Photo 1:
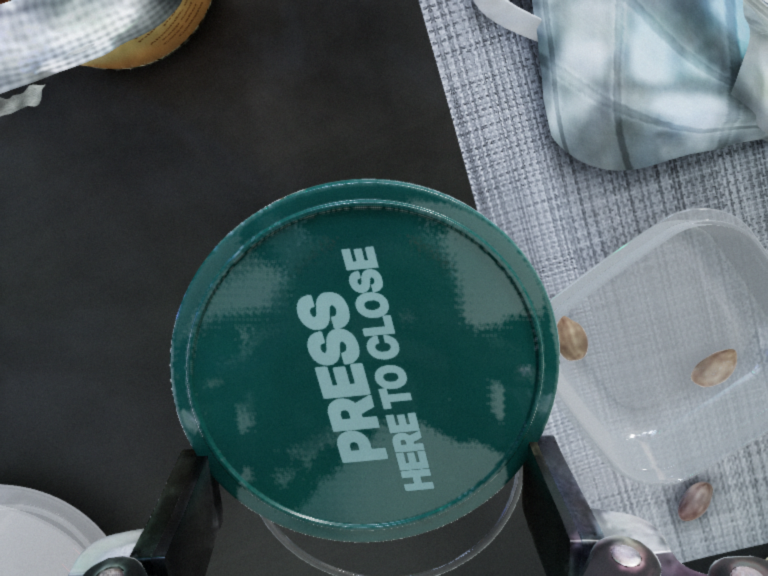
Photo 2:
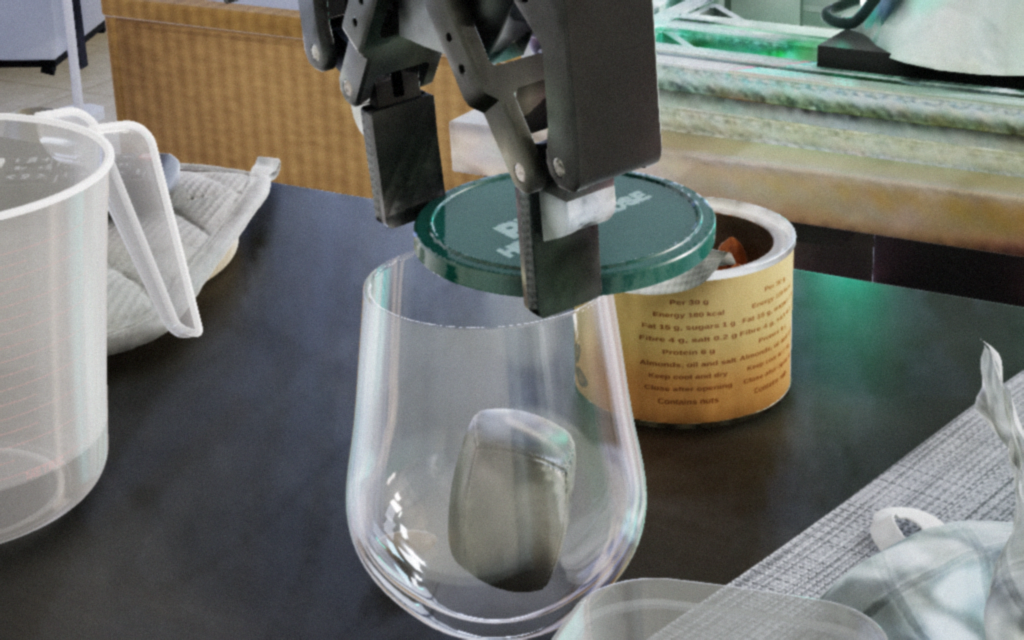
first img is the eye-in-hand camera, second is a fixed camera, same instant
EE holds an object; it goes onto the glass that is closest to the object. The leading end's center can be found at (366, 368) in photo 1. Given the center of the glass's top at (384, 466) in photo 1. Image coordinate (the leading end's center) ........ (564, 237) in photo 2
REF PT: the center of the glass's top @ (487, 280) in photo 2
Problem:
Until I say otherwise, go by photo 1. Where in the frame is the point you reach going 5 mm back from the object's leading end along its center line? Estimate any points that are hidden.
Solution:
(365, 377)
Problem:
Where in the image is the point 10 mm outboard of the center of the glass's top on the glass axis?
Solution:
(383, 488)
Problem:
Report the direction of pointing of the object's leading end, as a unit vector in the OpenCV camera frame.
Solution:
[-0.02, -0.29, 0.96]
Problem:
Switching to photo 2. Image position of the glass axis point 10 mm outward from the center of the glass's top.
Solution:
(485, 247)
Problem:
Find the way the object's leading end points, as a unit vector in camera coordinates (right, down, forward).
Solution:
[0.04, 0.91, 0.42]
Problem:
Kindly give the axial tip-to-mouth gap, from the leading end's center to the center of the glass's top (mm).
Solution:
6 mm
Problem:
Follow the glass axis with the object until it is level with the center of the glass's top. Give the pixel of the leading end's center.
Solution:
(564, 255)
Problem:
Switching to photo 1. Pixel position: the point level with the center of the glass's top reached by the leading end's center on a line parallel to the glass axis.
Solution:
(367, 359)
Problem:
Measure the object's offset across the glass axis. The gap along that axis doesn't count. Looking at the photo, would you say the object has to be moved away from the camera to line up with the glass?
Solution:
Yes
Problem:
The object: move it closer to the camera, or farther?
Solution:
Farther
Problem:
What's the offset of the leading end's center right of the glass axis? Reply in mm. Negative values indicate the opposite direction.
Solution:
-6
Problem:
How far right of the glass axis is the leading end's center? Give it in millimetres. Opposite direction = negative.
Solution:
-6
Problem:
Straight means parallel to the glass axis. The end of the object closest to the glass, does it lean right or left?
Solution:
It leans left.
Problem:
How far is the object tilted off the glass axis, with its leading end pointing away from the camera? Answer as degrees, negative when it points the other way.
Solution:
-1
